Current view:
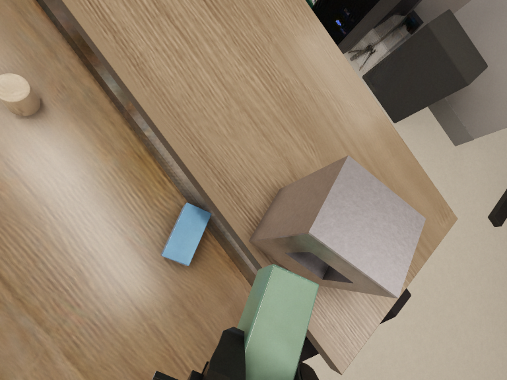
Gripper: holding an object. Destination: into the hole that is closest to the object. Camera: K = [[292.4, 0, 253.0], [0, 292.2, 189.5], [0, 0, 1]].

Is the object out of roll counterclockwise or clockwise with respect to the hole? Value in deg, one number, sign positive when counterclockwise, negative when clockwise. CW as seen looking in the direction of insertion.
8.2
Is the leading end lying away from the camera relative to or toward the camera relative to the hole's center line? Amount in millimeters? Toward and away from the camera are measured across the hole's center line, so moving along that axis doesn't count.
Can't tell exactly from this view: probably between 1 mm toward and 9 mm away. I'd look again from closer, or from another side.
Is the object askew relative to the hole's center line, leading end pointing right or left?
Left
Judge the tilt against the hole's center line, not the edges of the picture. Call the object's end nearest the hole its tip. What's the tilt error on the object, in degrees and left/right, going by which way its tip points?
9.5° left
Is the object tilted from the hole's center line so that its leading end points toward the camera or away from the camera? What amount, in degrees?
Away, 1.3 deg
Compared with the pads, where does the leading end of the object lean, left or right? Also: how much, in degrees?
Left, 0.8 deg
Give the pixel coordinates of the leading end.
x=287, y=275
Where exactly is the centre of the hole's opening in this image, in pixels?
x=317, y=267
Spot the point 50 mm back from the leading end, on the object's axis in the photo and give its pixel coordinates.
x=259, y=364
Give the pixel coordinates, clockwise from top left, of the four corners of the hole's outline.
x=284, y=252, x=310, y=251, x=354, y=283, x=322, y=279
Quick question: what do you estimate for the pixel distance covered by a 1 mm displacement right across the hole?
1.7
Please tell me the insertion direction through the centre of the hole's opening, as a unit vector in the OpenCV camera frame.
[0.50, -0.78, 0.37]
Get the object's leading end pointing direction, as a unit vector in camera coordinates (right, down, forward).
[0.35, -0.83, 0.43]
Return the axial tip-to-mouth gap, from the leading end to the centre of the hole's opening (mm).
13 mm
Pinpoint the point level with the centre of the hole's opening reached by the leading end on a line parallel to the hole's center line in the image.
x=296, y=257
